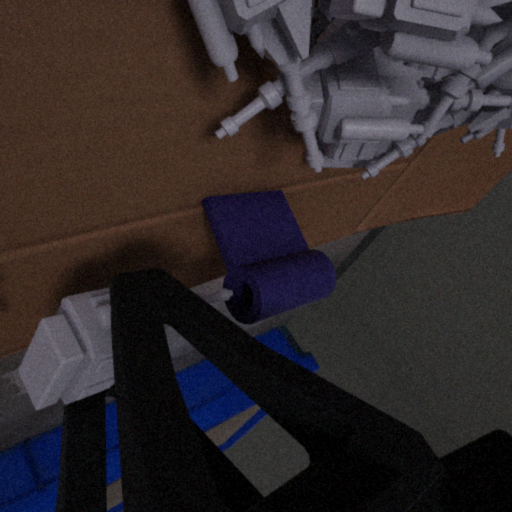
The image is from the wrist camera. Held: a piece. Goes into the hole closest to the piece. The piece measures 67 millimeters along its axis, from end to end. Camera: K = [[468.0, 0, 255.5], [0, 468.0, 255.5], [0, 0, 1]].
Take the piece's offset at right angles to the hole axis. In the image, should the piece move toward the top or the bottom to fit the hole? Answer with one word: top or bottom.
bottom
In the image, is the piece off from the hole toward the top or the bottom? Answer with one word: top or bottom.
top
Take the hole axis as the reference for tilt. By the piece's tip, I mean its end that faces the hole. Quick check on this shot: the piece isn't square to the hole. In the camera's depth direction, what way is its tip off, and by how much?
Away from the camera, 5°
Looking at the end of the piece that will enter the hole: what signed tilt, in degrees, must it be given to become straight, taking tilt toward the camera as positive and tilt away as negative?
5°
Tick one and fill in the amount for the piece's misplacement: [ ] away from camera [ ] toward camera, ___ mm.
Away from camera, 2.7 mm
